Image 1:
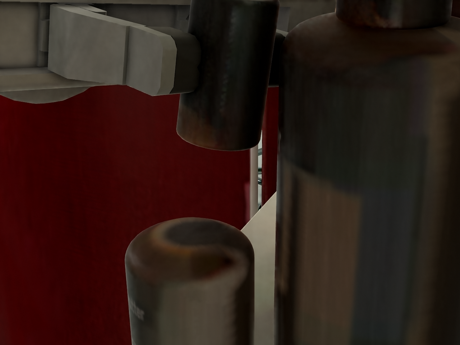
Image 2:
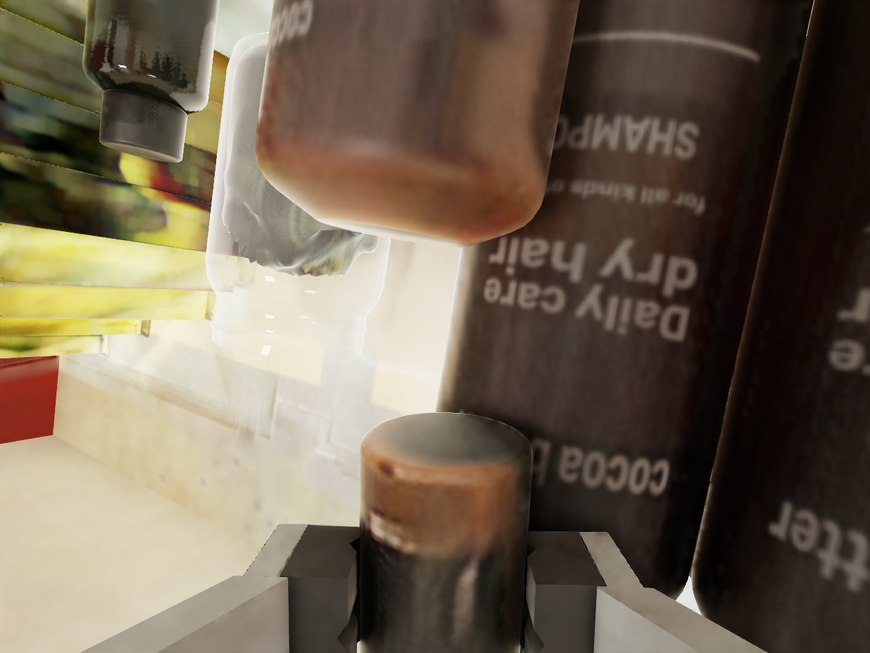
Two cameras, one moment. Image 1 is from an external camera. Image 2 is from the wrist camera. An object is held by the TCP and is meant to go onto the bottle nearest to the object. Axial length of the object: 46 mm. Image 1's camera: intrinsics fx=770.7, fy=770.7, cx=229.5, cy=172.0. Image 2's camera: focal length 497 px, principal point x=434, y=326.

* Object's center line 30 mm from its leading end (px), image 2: x=440, y=607

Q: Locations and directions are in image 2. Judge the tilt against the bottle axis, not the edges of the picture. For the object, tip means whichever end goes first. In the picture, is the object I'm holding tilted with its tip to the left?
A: Yes

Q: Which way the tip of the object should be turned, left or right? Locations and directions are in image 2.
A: It should be turned to the right.
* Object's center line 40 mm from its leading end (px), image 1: x=234, y=13
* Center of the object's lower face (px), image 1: x=217, y=137
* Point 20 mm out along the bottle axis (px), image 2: x=376, y=361
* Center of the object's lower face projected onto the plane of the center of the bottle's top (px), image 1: x=219, y=221

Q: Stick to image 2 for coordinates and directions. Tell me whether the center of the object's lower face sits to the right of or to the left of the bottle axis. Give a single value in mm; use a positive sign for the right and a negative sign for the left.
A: +13

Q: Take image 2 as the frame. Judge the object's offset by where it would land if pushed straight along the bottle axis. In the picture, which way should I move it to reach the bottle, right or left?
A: left

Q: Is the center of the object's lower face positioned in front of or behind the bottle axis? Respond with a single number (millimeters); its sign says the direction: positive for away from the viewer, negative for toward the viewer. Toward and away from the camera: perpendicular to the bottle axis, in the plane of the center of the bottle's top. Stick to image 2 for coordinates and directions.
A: -1

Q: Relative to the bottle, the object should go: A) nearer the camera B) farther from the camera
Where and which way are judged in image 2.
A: B
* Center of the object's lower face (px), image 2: x=446, y=436
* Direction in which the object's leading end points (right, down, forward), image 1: [-0.13, 0.92, 0.36]
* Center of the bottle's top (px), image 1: x=189, y=233
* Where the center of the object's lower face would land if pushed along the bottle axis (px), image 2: x=477, y=247
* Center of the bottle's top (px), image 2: x=395, y=234

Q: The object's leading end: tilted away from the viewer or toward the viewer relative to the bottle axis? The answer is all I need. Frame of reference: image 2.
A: Toward

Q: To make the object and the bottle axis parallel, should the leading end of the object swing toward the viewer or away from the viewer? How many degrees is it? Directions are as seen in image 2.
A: Away, 3.3°

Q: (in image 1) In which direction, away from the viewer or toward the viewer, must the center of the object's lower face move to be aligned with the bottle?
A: Toward

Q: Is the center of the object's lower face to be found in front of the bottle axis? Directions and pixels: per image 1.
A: No
